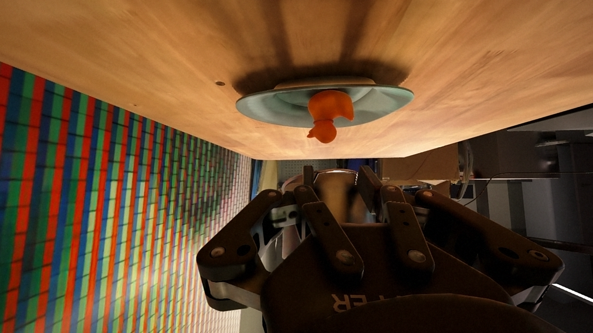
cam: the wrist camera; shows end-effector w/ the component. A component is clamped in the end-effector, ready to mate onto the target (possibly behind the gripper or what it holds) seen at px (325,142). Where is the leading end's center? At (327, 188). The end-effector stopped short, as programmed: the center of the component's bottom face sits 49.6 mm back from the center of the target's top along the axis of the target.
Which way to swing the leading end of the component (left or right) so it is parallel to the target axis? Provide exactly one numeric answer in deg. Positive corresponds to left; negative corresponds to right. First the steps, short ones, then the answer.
Leading end at (327, 188)
10 mm back along its center line: (327, 197)
If it were straight, that would be at (327, 198)
The difference has a component of 0.4 px right
At about 0.97 px/mm, that's 0.4 / 0.97 = 0.4 mm
Its rear end leans asin(0.4 / 10) = 2° that way, so its leading end points left
So: -2

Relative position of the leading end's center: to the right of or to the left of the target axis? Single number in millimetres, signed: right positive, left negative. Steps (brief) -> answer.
Leading end at (327, 188), target at (325, 142)
Gap along the axis ≈ 49.6 mm
Pushed straight on, it lands at (326, 142)
Its miss has a component of 0.1 px right
Scale that way ≈ 0.94 px/mm
Offset = 0.1 / 0.94 = 0.1 mm
So: 0.1

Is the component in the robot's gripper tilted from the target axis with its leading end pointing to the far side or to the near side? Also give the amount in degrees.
far side, 22 degrees
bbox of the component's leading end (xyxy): [281, 168, 374, 202]
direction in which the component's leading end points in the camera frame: [0.00, -0.89, 0.45]
